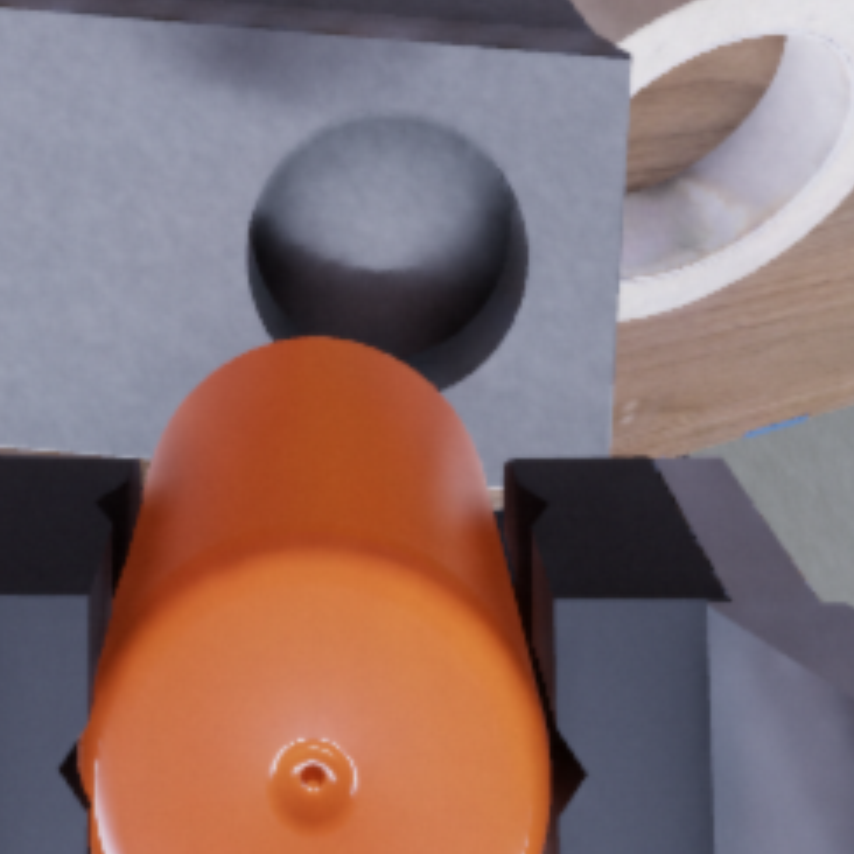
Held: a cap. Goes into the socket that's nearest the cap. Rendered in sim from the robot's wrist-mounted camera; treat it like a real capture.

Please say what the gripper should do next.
Move the cap 8.9 mm right and 6.3 mm toward the camera. Then slide it straight in.

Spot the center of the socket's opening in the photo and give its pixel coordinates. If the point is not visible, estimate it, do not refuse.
[387, 254]

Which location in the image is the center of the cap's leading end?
[315, 514]

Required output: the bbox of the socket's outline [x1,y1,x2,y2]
[246, 110, 528, 402]

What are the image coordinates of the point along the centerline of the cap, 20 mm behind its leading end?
[313, 726]

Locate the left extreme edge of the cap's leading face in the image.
[144, 532]

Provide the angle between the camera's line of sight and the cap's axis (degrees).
31°
